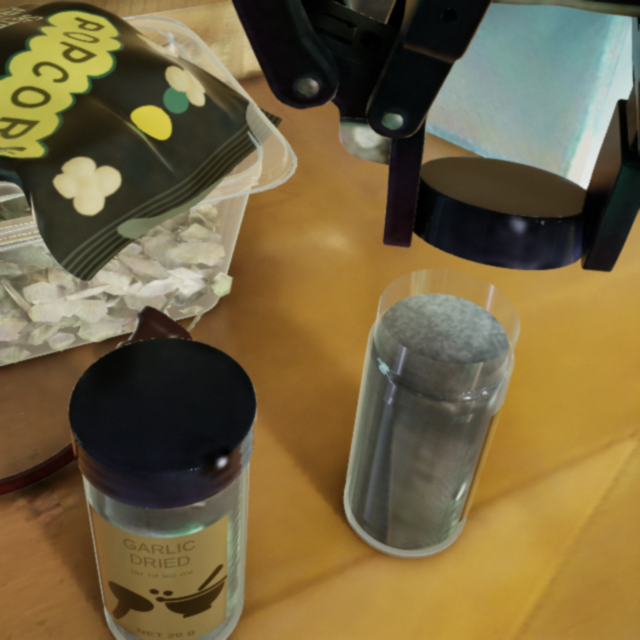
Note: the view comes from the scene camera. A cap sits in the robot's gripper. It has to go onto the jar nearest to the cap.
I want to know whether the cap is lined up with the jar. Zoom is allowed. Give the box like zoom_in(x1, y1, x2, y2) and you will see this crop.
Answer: zoom_in(300, 110, 640, 450)
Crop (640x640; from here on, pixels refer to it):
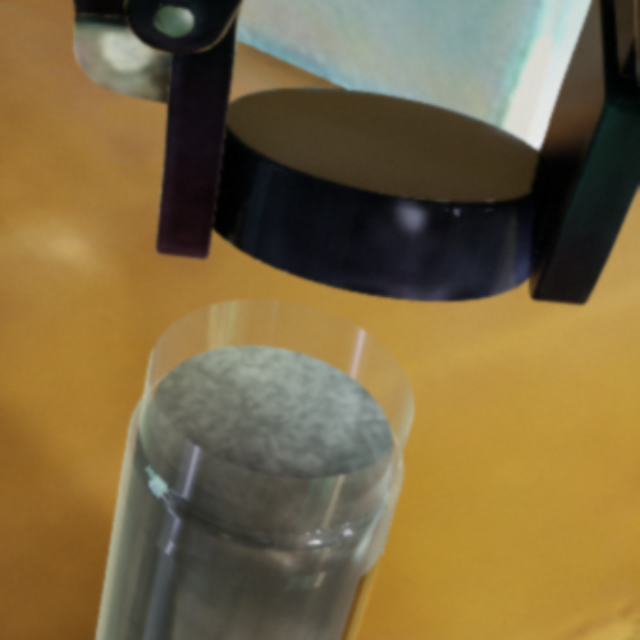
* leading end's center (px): [365, 232]
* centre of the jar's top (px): [271, 424]
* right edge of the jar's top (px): [393, 454]
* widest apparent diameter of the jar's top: 244 px
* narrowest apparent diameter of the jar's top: 161 px
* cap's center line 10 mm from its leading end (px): [381, 161]
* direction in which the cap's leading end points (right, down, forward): [-0.12, 0.88, 0.46]
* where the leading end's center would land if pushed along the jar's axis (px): [313, 435]
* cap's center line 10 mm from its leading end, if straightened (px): [381, 170]
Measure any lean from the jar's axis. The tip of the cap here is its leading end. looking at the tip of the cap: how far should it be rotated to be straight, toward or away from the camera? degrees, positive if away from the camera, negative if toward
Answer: +15°
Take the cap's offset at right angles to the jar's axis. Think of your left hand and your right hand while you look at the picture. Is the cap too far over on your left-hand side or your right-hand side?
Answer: It's too far over on the right-hand side.
